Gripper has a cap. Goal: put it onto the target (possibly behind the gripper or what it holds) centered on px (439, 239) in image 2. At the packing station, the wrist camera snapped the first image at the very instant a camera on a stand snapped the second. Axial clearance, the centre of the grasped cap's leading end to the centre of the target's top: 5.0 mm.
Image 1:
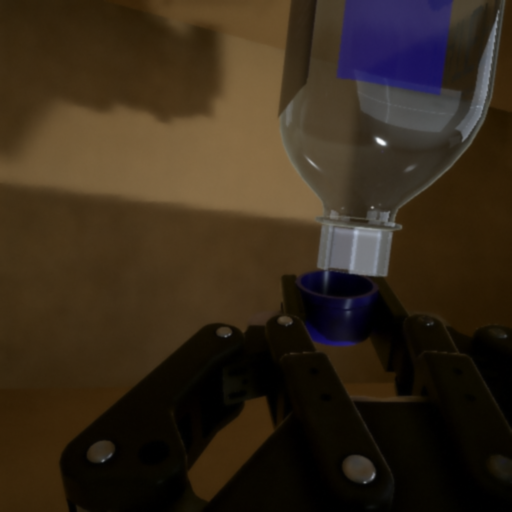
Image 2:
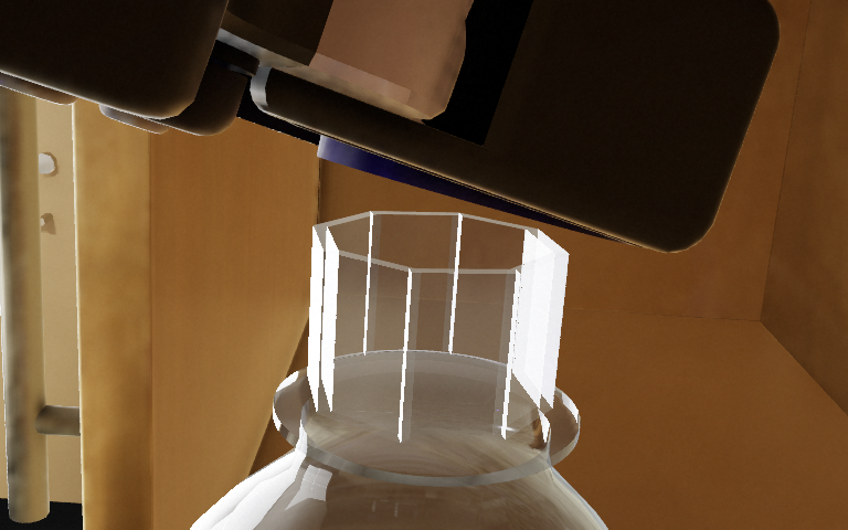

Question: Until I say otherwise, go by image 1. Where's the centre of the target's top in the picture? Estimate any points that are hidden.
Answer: (351, 271)

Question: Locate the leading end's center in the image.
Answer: (336, 282)

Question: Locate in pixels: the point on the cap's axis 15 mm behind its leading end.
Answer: (333, 318)

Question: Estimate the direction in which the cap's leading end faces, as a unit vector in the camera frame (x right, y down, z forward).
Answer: [0.01, -0.95, -0.30]

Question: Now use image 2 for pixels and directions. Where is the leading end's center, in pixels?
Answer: (473, 199)

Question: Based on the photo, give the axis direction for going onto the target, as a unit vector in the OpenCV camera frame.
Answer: [-0.06, 0.96, 0.27]

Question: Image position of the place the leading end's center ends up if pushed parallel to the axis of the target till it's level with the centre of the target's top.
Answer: (469, 251)

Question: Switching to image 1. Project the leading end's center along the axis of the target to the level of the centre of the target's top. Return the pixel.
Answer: (337, 269)

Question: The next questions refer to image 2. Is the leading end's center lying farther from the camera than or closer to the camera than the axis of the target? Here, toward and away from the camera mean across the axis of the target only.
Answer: Closer

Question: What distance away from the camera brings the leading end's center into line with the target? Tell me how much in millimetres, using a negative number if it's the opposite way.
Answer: +4

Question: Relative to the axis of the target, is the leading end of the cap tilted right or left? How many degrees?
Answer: 11.6 degrees left

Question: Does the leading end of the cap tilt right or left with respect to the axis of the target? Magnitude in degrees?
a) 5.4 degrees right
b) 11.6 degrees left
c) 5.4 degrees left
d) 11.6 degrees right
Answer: b

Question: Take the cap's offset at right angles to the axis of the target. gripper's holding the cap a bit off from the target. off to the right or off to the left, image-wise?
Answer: to the right

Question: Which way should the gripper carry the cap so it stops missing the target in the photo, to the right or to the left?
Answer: It should carry it to the left.

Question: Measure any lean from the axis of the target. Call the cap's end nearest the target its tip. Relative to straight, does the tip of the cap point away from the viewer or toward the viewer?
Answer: toward

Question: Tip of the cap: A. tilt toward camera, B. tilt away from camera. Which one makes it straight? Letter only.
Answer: B
